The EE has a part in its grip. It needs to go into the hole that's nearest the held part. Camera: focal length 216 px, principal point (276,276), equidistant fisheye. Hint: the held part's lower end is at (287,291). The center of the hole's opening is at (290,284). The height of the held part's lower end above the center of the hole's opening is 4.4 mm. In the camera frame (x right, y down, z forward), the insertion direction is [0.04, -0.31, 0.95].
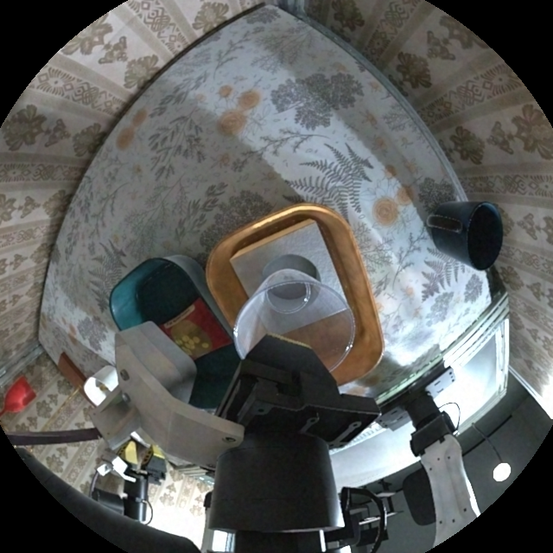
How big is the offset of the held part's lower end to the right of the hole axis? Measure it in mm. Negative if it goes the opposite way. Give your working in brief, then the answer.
Leading end at (287,291), hole at (290,284)
Gap along the axis ≈ 4.4 mm
Pushed straight in, it lands at (287,290)
Its miss has a component of 3.4 px left
Scale that way ≈ 0.92 px/mm
Offset = 3.4 / 0.92 = 3.7 mm
Final answer: -3.7
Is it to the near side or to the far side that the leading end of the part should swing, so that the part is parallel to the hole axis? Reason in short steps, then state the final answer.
If it were straight, the part would be seen about 22° from end-on
It's seen about 20° from end-on
Its rear end leans 22 - 20 = 2° to the near side, so its leading end points to the far side
Final answer: Near side
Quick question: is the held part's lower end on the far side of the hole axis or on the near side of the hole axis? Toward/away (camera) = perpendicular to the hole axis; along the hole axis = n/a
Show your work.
Leading end at (287,291), hole at (290,284)
Gap along the axis ≈ 4.4 mm
Pushed straight in, it lands at (287,290)
Its miss has a component of 5.5 px to the far side
Scale that way ≈ 0.86 px/mm
Offset = 5.5 / 0.86 = 6.4 mm
Final answer: Far side
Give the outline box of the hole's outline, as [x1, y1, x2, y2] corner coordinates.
[259, 254, 320, 312]
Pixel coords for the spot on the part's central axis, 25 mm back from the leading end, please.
(288,300)
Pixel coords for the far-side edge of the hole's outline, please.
(291,312)
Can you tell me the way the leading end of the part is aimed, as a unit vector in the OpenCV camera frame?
[-0.01, -0.26, 0.97]
